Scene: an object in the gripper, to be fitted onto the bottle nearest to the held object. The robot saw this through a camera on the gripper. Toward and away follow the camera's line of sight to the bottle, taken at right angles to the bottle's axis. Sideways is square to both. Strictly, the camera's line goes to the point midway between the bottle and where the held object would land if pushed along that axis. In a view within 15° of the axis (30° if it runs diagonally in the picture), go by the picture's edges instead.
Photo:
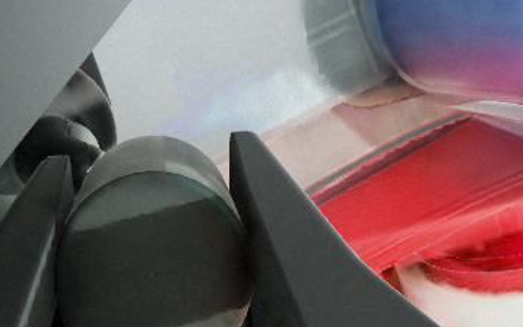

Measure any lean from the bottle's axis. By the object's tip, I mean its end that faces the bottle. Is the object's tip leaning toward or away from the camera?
It's leaning away from the camera.
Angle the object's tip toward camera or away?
toward
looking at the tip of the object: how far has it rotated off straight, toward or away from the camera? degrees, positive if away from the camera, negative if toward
+20°
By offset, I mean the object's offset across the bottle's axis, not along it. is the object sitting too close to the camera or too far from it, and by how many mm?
too far from the camera, 0.6 mm
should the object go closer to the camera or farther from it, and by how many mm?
closer to the camera, 0.6 mm
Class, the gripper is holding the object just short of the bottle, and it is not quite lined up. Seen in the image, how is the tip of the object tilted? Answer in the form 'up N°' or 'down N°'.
up 11°
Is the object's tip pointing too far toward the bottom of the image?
No
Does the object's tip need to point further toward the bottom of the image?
Yes
